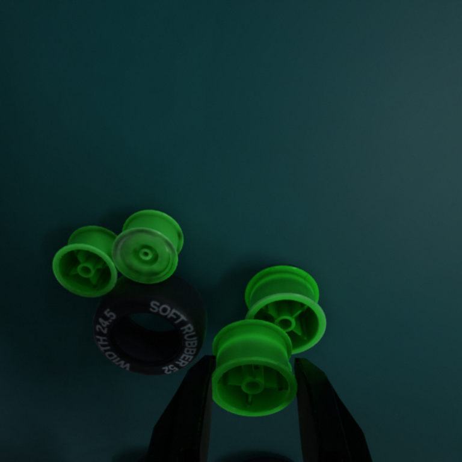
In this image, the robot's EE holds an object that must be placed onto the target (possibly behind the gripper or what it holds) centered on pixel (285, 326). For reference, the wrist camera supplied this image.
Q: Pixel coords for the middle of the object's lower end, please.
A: (252, 348)
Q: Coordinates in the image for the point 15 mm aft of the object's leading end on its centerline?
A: (252, 377)
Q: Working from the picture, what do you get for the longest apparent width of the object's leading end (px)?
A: 80
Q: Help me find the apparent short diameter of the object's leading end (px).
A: 56
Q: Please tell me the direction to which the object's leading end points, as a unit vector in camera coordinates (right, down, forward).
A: [0.03, -0.51, 0.86]
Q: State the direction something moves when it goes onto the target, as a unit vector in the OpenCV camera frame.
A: [0.04, -0.48, 0.87]
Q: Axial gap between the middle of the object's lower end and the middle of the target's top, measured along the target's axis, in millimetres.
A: 2 mm
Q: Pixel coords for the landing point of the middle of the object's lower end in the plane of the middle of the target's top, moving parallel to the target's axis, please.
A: (251, 344)
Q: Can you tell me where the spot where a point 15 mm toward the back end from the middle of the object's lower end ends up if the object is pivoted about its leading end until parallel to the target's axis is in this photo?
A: (252, 376)
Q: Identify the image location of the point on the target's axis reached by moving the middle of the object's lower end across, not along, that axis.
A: (285, 329)
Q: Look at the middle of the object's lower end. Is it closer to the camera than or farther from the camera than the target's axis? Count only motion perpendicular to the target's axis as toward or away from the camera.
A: farther
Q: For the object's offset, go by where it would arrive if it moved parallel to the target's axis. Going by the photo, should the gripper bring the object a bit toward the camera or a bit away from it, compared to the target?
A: A bit toward the camera, 10 mm.
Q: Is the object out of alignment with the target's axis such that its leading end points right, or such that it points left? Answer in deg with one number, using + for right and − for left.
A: 0
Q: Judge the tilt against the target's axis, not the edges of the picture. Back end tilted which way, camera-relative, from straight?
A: Away from the camera.
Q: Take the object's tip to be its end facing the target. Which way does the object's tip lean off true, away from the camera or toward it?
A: Toward
